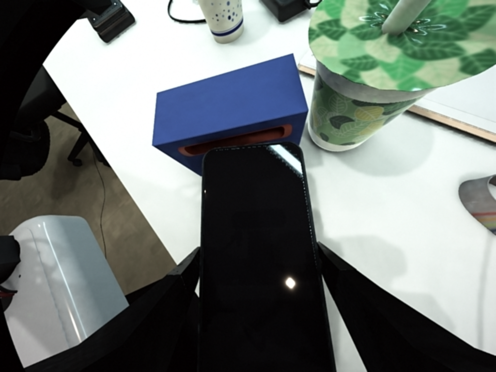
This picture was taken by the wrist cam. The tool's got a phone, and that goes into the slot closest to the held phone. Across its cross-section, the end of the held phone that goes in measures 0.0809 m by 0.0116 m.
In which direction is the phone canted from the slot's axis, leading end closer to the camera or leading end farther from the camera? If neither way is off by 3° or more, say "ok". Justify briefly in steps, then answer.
If it were straight, the phone would be seen about 59° from end-on
It's seen about 61° from end-on
Its tail end leans 61 - 59 = 2° farther from the camera, so its leading end points closer to the camera
=> ok
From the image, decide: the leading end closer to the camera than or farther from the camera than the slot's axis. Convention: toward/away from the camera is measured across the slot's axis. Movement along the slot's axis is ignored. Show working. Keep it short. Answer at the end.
Leading end at (250, 146), slot at (232, 142)
Gap along the axis ≈ 3.7 mm
Pushed straight in, it lands at (250, 142)
Its miss has a component of 1.6 px farther from the camera
Scale that way ≈ 0.69 px/mm
Offset = 1.6 / 0.69 = 2.3 mm
=> Farther
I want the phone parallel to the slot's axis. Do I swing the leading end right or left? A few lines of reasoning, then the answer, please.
Leading end at (250, 146)
50 mm back along its center line: (254, 206)
If it were straight, that would be at (258, 205)
The difference has a component of 3.4 px left
At about 1.35 px/mm, that's 3.4 / 1.35 = 2.5 mm
Its tail end leans asin(2.5 / 50) = 3° that way, so its leading end points right
=> Left
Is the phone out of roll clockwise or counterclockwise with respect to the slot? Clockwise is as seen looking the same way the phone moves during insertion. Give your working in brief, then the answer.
Across its leading end, its midline runs from (211, 149) to (291, 142)
Matched to the slot, that would run from (213, 151) to (292, 140)
So it's rolled about 6° clockwise
=> Clockwise
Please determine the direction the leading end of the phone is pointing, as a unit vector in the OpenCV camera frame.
[-0.05, -0.97, 0.24]
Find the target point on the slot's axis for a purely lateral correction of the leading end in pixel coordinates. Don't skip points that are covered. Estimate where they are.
(233, 146)
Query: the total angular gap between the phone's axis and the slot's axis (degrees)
4
